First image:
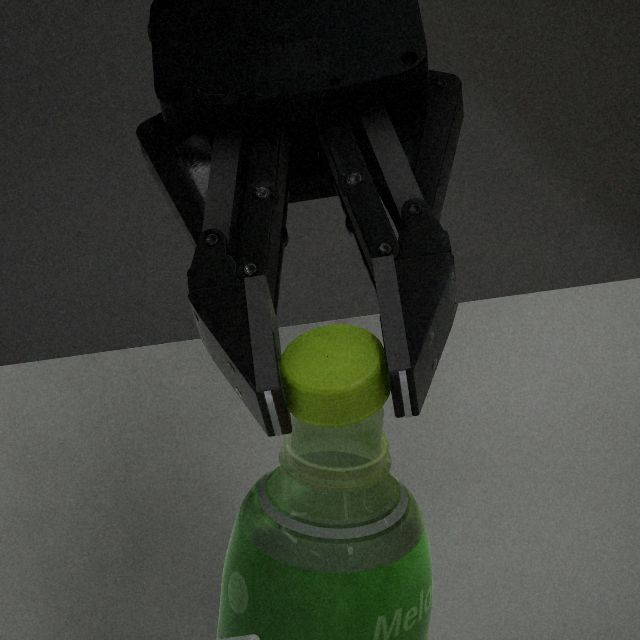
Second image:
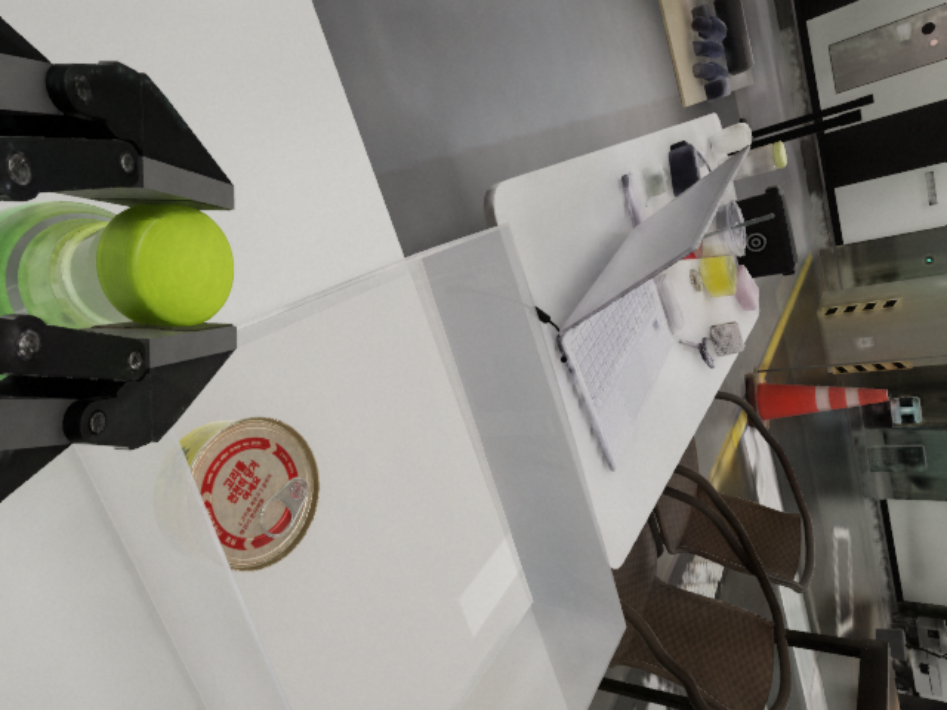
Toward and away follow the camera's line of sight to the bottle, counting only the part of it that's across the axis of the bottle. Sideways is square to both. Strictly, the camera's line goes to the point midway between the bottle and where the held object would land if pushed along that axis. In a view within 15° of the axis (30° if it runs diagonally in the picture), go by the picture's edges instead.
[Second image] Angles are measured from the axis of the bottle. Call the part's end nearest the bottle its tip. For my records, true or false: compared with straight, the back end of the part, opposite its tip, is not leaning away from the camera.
False
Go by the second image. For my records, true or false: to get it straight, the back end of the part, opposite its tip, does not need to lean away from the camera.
True
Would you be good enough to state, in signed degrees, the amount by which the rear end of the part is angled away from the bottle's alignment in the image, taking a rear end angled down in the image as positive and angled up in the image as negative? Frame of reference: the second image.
+15°
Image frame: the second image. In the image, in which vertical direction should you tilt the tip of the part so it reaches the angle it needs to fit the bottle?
Down
